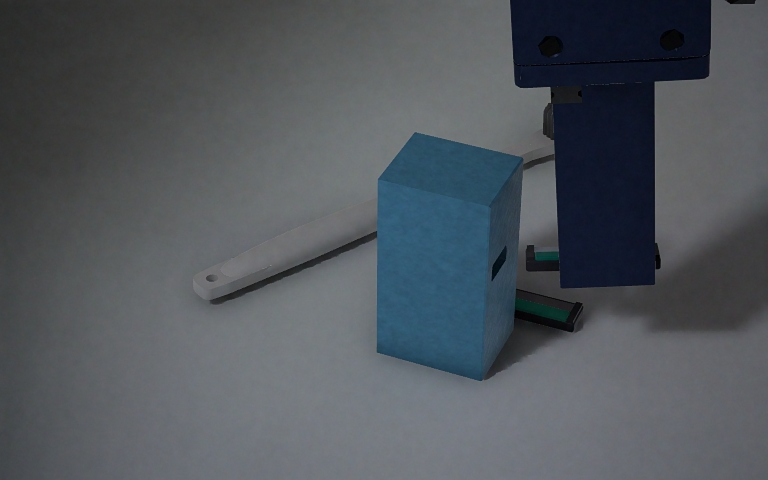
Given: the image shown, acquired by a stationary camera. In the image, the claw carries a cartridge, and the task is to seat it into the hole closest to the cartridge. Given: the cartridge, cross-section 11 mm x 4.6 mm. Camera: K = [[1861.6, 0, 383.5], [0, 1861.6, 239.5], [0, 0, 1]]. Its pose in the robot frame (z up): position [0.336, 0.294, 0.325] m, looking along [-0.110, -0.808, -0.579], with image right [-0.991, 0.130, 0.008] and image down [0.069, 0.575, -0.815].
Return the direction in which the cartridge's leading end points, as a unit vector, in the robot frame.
[0.98, -0.18, -0.07]
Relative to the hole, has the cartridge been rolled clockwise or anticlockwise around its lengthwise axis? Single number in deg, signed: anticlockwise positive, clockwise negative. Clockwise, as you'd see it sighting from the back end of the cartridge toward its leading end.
-15
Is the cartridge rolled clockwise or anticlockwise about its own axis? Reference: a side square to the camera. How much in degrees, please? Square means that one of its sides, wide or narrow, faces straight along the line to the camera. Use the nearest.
21 deg anticlockwise
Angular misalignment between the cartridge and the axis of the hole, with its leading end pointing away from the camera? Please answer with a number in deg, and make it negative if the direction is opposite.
-14
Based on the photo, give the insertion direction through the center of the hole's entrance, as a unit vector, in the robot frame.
[0.86, -0.51, 0.00]
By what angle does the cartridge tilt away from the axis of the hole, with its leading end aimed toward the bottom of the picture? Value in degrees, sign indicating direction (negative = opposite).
+15
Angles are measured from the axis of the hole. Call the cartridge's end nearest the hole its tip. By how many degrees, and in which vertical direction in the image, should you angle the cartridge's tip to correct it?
15° up
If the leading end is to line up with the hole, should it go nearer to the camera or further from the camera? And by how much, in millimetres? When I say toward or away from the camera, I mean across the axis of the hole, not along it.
2.9 mm nearer
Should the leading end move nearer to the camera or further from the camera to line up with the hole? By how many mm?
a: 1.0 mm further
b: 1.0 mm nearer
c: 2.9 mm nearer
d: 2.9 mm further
c
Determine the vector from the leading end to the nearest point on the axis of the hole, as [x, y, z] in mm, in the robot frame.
[2.2, 3.6, -0.7]
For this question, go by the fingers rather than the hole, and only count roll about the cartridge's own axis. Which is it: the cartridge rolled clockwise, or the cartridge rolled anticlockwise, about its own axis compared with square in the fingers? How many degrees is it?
14 deg clockwise
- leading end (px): (525, 258)
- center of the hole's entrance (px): (499, 262)
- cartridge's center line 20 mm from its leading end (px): (595, 257)
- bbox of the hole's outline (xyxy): [491, 245, 506, 281]
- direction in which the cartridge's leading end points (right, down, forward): [-1.00, 0.02, 0.08]
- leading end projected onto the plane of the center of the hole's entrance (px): (504, 253)
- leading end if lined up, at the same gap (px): (520, 268)
